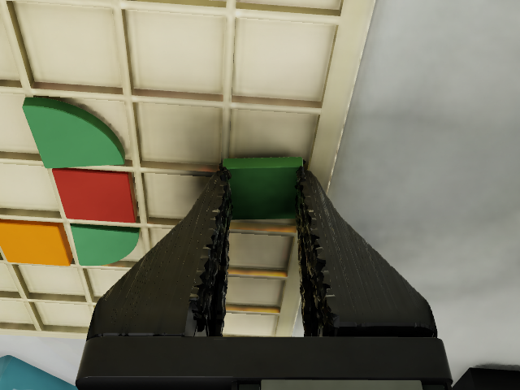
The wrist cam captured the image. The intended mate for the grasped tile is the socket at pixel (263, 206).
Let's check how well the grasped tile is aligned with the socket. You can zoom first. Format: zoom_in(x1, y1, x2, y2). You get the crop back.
zoom_in(150, 80, 340, 270)
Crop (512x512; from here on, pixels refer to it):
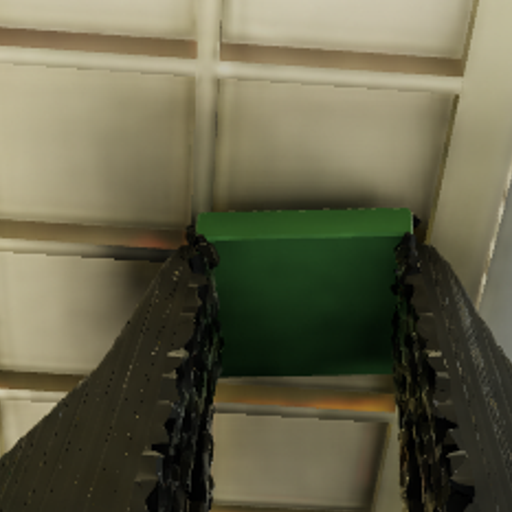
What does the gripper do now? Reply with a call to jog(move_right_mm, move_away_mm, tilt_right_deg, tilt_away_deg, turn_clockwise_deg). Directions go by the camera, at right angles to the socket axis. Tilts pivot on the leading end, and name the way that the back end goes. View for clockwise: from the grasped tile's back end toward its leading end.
jog(0.2, 12.9, -1, 0, 6)
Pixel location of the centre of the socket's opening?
(307,342)
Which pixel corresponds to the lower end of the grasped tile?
(307,283)
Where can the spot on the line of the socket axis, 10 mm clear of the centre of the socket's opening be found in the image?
(305,400)
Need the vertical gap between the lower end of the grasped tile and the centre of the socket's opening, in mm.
1.4 mm
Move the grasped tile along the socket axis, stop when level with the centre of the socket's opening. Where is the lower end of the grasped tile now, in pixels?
(307,275)
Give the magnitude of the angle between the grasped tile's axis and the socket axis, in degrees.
1 deg
